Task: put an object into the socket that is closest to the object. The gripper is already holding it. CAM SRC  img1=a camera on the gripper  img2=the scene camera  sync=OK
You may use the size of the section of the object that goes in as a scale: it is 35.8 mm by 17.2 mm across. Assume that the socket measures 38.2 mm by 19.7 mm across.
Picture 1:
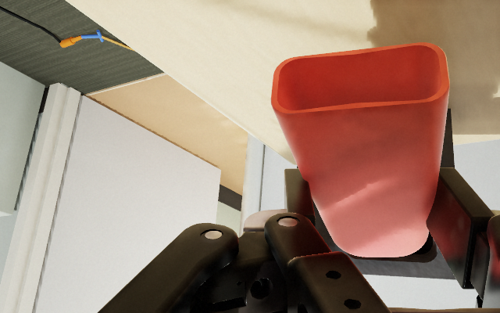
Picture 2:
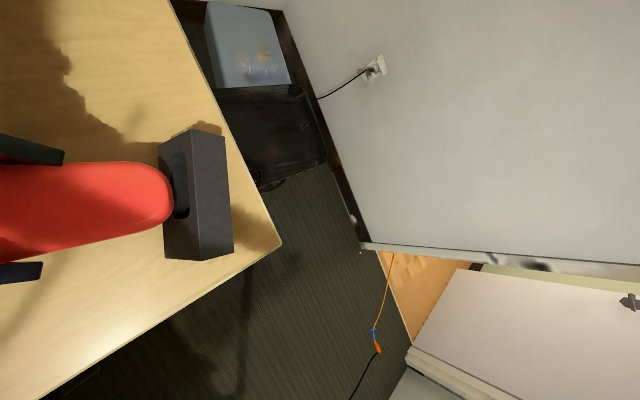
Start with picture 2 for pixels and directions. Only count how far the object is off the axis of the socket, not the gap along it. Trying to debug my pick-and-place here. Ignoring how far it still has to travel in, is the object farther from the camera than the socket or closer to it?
Closer
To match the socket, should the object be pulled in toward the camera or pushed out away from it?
Pushed out
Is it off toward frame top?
No
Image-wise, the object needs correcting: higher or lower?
Higher
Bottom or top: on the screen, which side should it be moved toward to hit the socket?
top
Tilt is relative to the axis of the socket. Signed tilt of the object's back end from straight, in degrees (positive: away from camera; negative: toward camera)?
+32°
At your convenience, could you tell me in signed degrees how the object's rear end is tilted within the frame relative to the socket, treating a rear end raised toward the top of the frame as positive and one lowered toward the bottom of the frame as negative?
-10°
